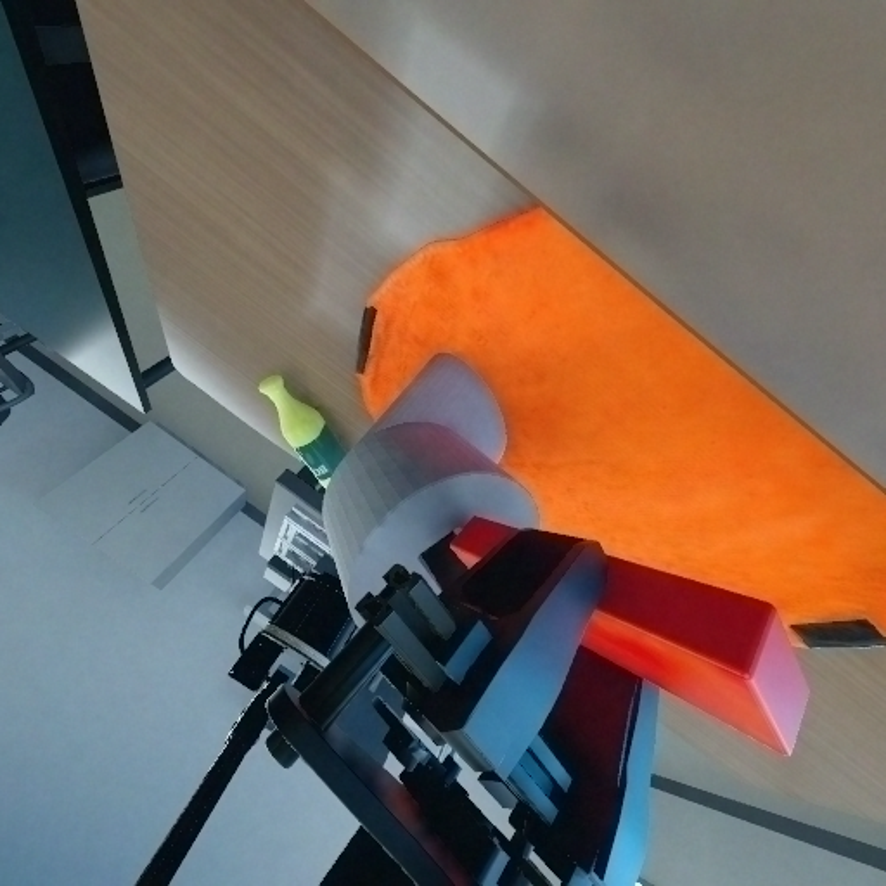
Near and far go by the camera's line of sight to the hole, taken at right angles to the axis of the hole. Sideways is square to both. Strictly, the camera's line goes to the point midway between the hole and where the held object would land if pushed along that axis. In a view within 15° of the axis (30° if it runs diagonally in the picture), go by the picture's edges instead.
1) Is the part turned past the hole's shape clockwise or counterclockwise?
counterclockwise
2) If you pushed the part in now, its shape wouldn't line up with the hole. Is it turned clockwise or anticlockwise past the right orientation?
It's turned anticlockwise past it.
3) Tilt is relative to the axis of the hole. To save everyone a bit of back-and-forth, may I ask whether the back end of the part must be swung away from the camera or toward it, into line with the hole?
Away
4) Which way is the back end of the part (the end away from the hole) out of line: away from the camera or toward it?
Toward it
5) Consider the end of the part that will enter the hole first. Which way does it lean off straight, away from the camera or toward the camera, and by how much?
Away from the camera, 14°
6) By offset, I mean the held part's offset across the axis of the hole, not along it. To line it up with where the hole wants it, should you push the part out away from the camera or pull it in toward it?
Push out
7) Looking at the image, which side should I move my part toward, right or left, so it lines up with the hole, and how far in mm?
Left, 10.8 mm
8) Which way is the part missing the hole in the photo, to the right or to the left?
It's missing it to the right.
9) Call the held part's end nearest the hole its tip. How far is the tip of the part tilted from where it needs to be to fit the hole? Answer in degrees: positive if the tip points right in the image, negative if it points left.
-18°
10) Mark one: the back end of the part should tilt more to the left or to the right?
left
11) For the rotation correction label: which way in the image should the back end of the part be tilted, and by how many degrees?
Left, 18°
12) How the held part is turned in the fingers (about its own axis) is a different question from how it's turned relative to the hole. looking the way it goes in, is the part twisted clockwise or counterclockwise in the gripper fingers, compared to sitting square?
counterclockwise
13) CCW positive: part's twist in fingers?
+5°
